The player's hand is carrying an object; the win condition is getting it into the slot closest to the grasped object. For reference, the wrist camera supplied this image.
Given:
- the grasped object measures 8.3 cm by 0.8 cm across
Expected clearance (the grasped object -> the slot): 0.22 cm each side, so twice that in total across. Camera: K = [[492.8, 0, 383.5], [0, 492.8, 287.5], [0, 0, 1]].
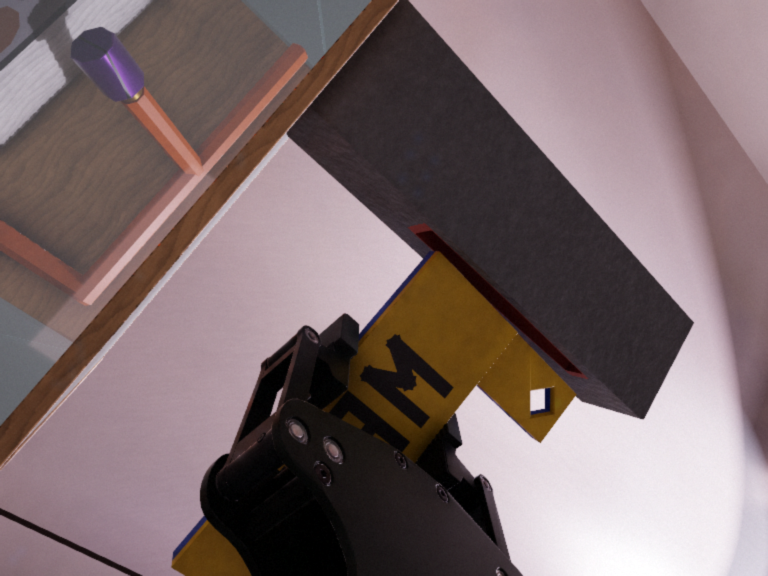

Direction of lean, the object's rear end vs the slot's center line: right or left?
left

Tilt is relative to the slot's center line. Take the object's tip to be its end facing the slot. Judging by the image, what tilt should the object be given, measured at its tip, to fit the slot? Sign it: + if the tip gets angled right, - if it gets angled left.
-6°

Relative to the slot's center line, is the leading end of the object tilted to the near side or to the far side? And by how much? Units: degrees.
near side, 3°

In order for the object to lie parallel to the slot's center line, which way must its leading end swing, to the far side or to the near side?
far side

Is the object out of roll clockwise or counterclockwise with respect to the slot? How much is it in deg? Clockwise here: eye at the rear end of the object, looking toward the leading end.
0°

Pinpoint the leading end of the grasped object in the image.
(508, 326)

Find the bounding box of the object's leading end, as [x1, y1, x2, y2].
[430, 250, 576, 393]

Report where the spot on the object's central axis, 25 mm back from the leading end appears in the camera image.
(466, 378)

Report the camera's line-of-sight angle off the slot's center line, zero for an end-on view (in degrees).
71°

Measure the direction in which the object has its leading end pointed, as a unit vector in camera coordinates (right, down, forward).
[0.64, -0.75, 0.15]

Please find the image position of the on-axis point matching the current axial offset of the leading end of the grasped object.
(496, 319)

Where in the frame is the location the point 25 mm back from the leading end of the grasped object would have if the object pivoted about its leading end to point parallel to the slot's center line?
(472, 382)

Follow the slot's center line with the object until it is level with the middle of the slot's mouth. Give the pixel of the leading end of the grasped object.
(515, 314)
